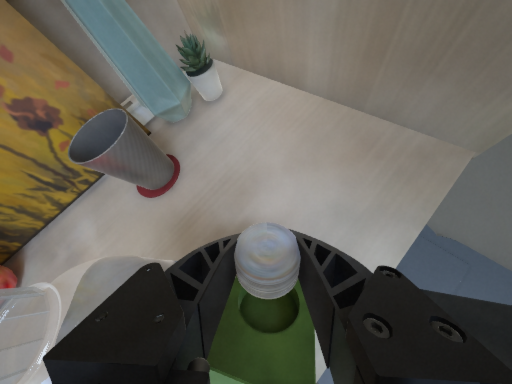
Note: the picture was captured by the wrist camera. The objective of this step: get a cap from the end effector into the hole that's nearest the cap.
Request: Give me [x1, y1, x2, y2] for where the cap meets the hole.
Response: [200, 200, 360, 360]
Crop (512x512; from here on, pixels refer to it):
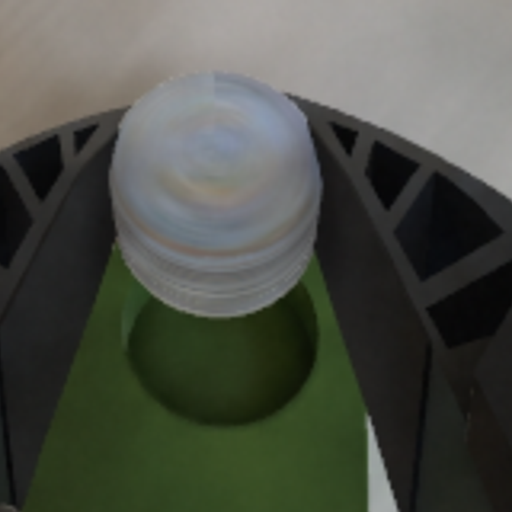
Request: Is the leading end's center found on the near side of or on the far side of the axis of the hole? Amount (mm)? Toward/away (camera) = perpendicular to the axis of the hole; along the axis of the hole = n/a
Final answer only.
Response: Near side, 1 mm
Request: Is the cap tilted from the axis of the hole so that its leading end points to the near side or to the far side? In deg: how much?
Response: Far side, 17 deg
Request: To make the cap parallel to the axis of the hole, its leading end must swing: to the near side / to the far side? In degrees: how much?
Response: Near side, 17 deg
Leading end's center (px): (215, 206)
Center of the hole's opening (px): (218, 315)
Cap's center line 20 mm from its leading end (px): (214, 151)
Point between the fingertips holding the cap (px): (214, 122)
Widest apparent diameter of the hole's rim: 199 px
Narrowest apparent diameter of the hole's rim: 188 px
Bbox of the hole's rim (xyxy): [121, 235, 318, 426]
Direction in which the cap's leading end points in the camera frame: [0.05, 0.77, 0.64]
